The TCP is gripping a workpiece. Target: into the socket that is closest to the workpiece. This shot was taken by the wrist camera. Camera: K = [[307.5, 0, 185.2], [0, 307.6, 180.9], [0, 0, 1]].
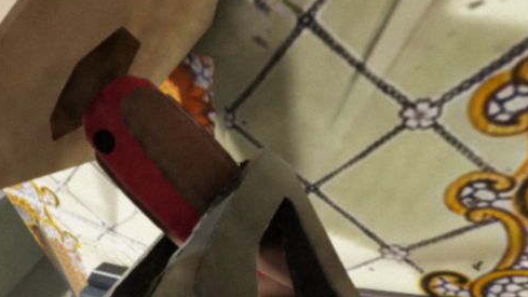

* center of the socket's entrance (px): (95, 86)
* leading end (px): (105, 96)
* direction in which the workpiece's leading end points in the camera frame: [-0.69, -0.72, -0.08]
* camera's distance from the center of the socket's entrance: 8.6 cm
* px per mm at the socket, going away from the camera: 1.2
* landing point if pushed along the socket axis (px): (99, 91)
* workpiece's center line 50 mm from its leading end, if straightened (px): (239, 212)
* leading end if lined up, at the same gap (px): (101, 92)

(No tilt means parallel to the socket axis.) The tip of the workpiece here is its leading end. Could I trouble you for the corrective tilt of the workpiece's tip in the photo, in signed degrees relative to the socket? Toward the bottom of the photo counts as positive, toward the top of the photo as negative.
+6°

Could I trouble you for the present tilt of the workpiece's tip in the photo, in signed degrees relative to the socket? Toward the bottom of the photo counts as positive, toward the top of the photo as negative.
-6°

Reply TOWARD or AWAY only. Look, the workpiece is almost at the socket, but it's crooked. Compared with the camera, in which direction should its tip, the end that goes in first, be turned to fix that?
TOWARD

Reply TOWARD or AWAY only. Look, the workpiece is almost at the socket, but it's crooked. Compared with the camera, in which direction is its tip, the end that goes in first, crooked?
AWAY

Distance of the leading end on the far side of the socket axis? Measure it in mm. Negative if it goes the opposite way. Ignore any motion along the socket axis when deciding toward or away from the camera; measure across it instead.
+5.1

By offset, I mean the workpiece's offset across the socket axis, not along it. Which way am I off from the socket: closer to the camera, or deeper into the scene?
Deeper into the scene.

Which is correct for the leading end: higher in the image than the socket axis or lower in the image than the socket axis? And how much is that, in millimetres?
lower, 0.3 mm
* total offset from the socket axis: 5.1 mm
